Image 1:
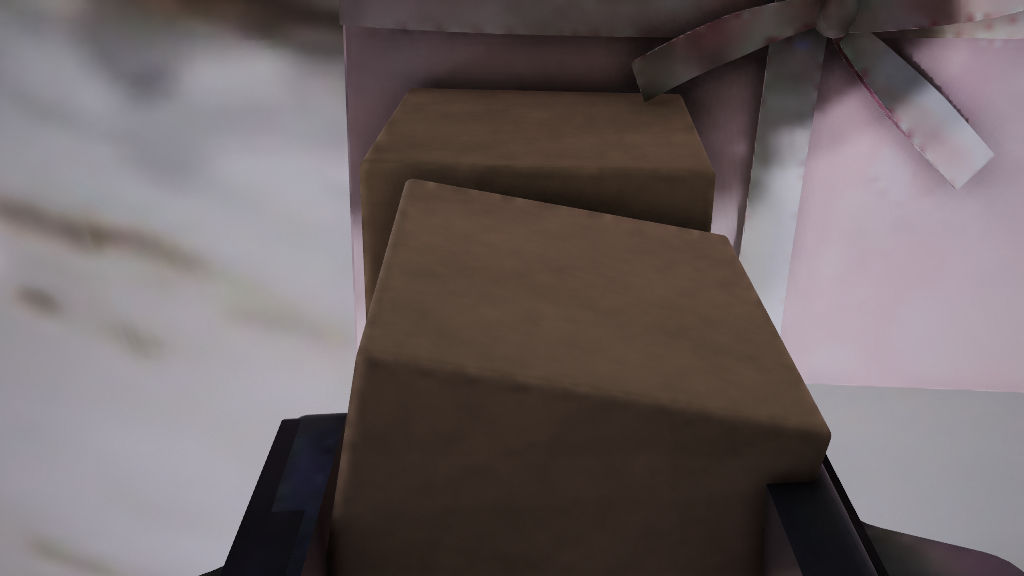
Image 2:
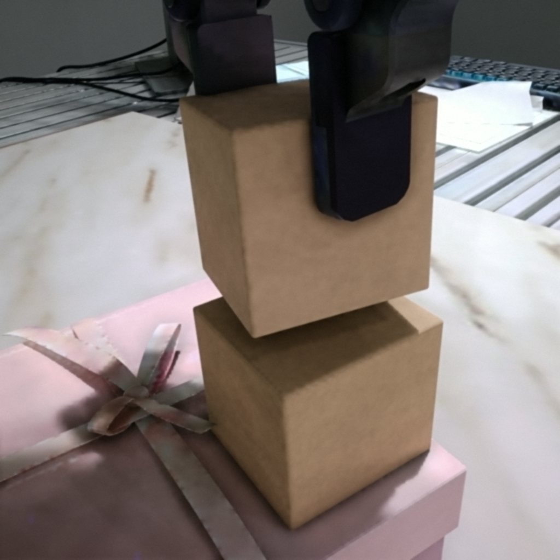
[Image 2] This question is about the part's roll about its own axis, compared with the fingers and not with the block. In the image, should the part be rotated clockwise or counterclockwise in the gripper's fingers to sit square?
counterclockwise

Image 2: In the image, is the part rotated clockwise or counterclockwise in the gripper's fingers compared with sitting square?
clockwise

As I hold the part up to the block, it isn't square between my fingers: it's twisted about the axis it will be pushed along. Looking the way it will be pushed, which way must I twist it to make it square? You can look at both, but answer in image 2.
Counterclockwise

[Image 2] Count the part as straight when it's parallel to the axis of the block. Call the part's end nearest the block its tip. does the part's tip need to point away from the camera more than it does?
yes

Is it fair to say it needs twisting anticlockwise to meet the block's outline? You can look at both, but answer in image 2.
Yes

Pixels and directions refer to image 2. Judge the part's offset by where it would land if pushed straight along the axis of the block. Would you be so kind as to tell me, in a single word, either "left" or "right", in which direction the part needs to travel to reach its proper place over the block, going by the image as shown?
right
